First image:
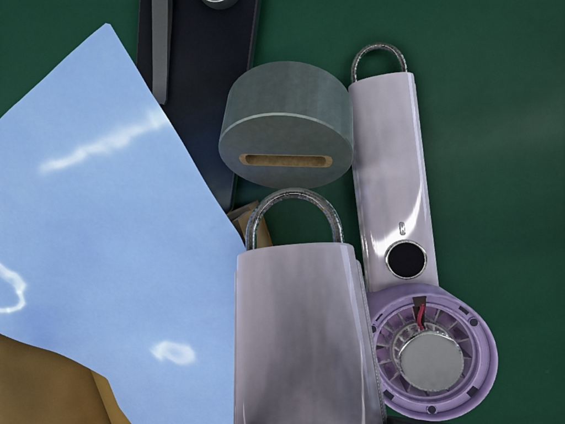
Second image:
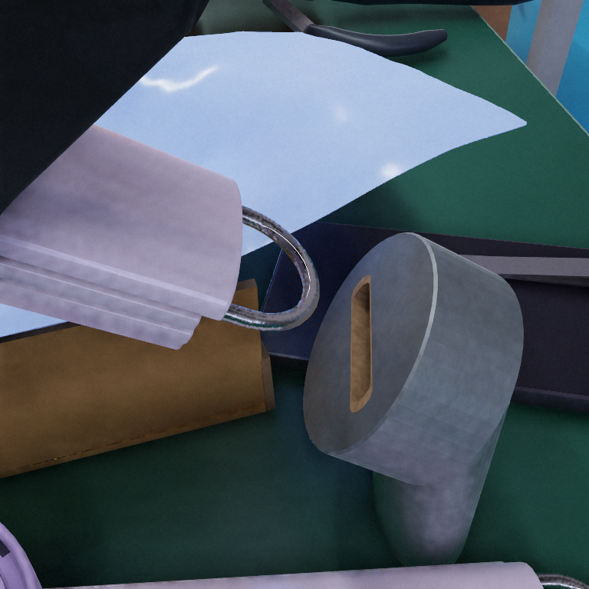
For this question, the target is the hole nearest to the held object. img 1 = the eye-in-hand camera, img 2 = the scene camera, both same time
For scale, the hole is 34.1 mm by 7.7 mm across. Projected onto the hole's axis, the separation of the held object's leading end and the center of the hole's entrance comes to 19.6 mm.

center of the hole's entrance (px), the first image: (285, 160)
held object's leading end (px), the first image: (289, 188)
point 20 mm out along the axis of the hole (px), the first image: (281, 204)
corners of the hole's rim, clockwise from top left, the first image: (243, 154), (326, 156), (325, 166), (247, 164)
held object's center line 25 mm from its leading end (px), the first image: (295, 259)
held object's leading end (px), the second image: (318, 287)
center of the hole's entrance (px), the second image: (360, 338)
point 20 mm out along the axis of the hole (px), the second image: (287, 307)
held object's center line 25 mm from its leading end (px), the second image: (209, 251)
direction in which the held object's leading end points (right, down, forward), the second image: [0.86, 0.28, 0.42]
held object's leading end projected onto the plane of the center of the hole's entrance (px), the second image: (394, 321)
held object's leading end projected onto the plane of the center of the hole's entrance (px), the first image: (293, 141)

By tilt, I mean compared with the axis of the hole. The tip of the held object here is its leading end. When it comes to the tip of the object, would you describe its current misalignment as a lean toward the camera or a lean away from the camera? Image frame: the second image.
Away

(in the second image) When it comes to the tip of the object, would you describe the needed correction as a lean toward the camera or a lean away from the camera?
Toward

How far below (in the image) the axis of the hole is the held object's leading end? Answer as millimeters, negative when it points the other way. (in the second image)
-6.7

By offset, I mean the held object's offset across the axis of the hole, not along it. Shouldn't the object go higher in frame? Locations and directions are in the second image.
No

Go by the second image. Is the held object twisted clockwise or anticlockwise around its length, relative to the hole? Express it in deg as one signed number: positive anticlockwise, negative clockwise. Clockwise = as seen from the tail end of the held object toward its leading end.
1

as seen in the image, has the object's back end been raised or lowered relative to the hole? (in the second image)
it's been lowered.

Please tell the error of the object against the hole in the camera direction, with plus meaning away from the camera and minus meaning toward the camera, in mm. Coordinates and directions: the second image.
-12.1 mm

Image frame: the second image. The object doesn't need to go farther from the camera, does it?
Yes, it does.
